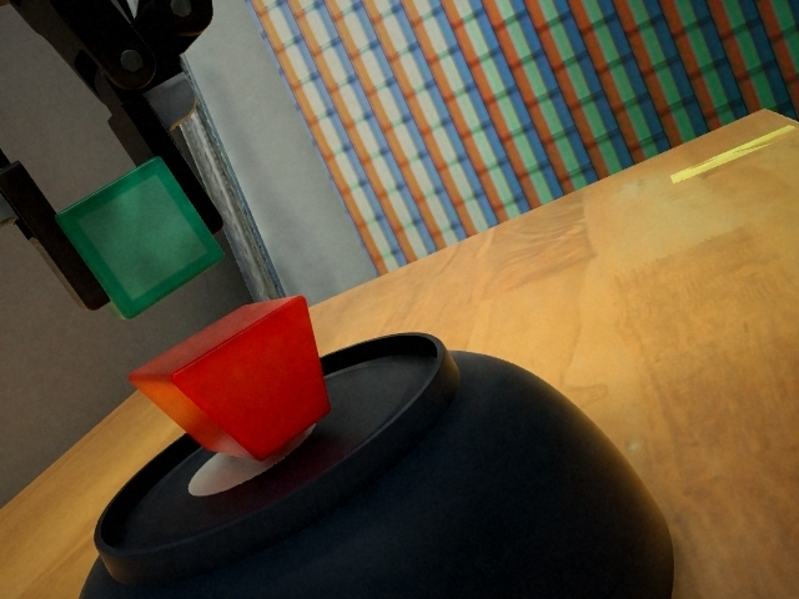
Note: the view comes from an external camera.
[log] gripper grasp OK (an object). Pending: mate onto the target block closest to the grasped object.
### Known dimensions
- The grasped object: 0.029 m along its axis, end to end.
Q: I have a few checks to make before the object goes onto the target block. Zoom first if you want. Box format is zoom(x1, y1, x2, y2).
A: zoom(20, 170, 340, 490)
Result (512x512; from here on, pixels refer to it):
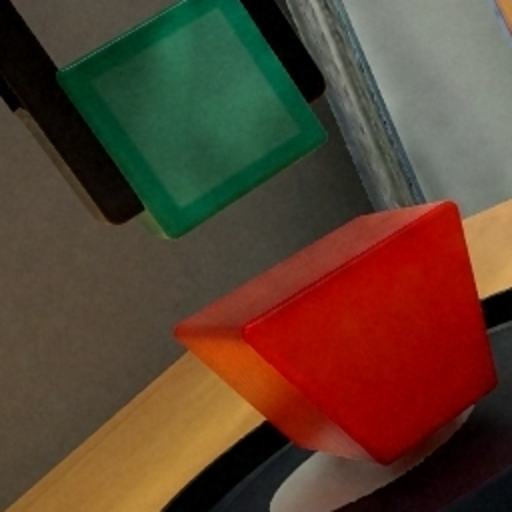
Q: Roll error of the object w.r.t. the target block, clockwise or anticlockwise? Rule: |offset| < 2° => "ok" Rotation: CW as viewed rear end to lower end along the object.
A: Clockwise
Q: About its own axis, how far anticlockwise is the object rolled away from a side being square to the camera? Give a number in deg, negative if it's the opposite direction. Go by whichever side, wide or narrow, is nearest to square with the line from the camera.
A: 9
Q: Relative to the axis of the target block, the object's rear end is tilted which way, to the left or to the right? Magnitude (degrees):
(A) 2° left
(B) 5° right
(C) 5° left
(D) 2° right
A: C
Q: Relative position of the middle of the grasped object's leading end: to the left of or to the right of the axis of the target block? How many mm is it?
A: Left, 3.7 mm
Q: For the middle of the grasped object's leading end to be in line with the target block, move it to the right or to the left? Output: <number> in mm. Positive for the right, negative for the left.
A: 3.7
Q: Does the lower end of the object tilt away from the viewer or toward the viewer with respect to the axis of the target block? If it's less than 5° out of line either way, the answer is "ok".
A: ok
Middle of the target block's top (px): (308,264)
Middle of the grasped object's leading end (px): (238,190)
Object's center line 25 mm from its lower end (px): (147,57)
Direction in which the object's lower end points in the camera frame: [0.50, 0.83, 0.25]
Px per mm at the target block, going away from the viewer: 0.9
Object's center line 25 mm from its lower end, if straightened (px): (158,50)
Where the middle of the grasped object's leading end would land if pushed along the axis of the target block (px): (287,274)
